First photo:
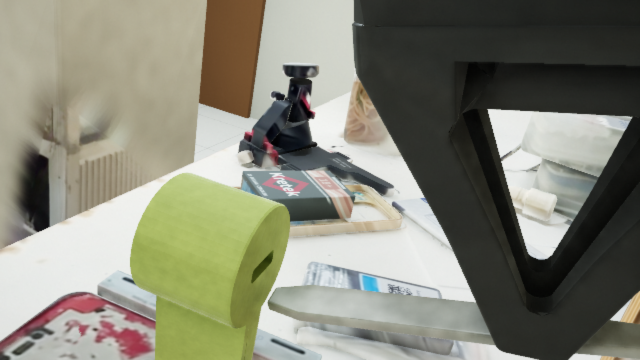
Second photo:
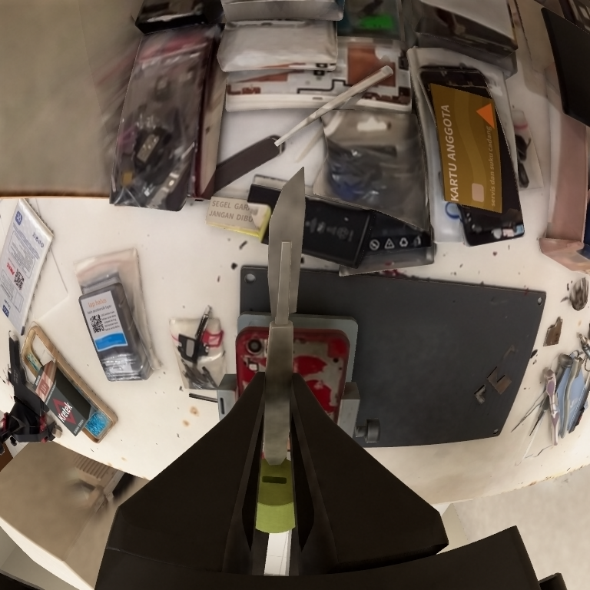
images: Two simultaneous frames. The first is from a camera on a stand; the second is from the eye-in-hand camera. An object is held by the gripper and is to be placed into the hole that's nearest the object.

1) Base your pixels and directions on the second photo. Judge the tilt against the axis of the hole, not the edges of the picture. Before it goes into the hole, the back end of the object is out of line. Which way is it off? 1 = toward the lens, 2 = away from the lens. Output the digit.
1
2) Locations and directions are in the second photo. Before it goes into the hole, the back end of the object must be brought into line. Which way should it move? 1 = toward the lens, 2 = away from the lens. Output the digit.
2
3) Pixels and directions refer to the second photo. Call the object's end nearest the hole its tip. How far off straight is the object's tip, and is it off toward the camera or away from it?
18°, away from the camera
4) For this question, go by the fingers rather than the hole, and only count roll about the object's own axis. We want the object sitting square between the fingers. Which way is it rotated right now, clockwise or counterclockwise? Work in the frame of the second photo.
Right now it's rotated counterclockwise, by 7°.
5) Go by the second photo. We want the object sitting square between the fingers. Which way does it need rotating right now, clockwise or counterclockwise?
It needs rotating clockwise, by 7°.
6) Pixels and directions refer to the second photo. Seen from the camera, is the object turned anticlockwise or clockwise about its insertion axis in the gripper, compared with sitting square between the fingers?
Anticlockwise
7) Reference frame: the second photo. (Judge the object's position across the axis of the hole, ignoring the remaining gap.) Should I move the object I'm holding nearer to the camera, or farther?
I should move it nearer.
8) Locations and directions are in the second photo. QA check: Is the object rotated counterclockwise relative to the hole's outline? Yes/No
Yes
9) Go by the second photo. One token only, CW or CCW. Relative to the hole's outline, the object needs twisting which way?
CW
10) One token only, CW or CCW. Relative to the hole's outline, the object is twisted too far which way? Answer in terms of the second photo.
CCW
